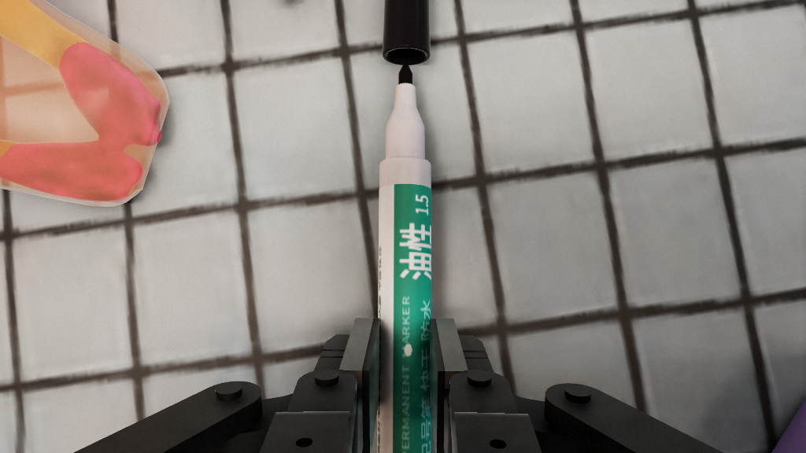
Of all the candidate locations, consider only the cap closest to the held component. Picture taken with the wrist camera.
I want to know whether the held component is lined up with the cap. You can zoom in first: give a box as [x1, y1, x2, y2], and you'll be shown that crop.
[340, 10, 500, 170]
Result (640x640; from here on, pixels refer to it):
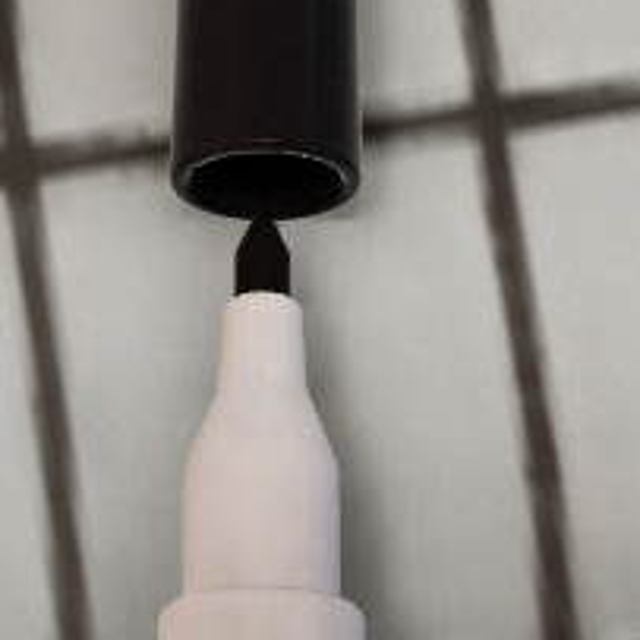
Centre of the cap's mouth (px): [265, 186]
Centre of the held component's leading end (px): [262, 219]
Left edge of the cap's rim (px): [188, 185]
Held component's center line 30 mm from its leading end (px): [261, 597]
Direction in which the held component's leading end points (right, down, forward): [0.00, -0.98, 0.17]
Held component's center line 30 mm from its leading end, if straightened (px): [258, 604]
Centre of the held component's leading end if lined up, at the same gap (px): [265, 233]
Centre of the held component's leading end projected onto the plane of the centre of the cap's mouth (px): [263, 171]
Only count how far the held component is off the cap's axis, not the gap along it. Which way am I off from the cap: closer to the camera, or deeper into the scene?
Closer to the camera.
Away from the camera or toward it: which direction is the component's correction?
Away from the camera.
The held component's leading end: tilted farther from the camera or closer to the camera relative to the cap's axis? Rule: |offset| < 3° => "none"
Farther
